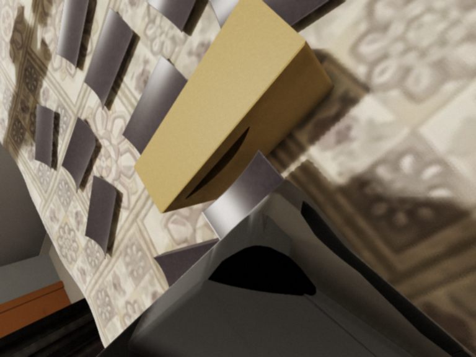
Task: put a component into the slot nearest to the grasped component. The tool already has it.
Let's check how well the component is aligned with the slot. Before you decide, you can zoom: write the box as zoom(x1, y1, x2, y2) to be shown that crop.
zoom(170, 100, 300, 230)
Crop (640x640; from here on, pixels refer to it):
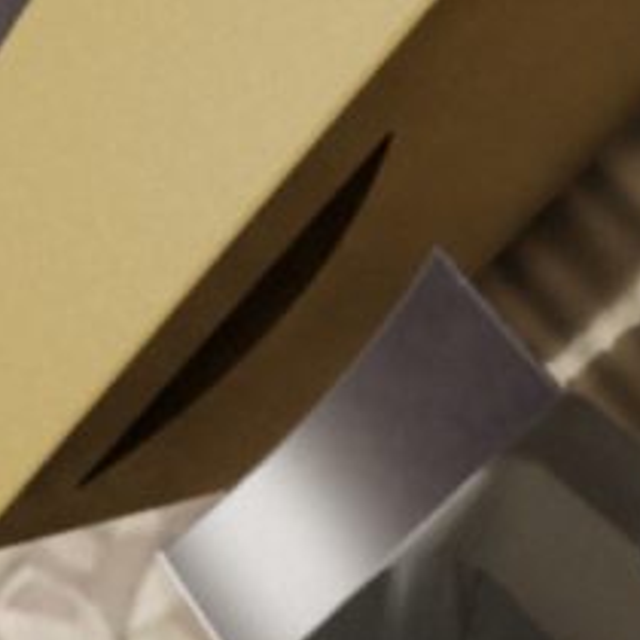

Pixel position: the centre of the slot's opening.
(245, 328)

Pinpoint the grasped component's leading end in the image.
(299, 410)

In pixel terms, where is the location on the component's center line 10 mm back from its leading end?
(355, 485)

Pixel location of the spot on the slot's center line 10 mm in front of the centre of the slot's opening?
(300, 405)

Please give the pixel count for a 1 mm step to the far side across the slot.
3.7

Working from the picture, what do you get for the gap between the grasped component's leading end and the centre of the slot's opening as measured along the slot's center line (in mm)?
8.5

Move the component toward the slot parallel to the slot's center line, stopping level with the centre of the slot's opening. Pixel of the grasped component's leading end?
(254, 348)

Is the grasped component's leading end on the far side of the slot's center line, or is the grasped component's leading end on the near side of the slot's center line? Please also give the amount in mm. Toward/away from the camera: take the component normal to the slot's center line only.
6.4 mm to the far side

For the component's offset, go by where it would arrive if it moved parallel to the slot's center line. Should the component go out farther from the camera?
No

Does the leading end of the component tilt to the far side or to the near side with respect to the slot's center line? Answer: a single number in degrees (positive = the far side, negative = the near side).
+1.9
